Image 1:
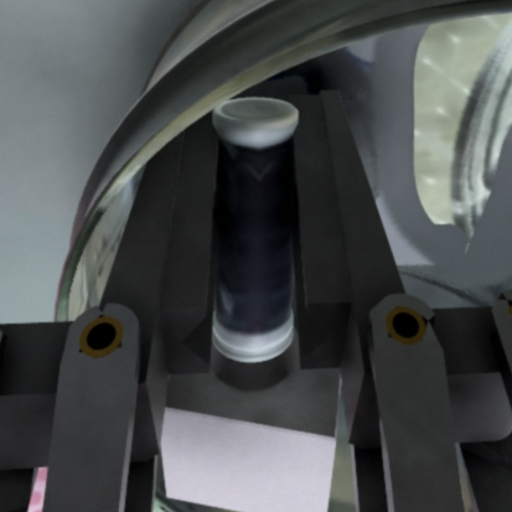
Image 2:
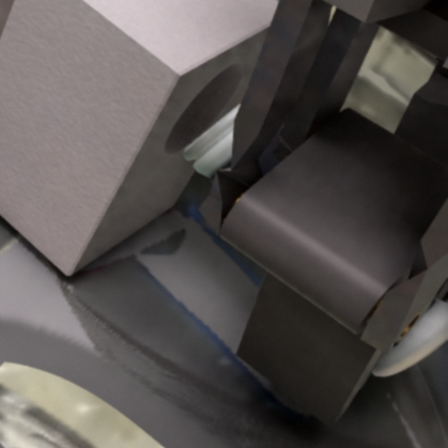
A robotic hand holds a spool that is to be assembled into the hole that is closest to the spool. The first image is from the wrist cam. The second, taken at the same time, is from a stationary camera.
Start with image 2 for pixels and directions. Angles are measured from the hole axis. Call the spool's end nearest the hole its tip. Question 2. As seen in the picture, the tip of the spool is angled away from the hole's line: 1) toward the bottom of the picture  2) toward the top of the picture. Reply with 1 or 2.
2

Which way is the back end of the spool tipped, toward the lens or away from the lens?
Away from the lens
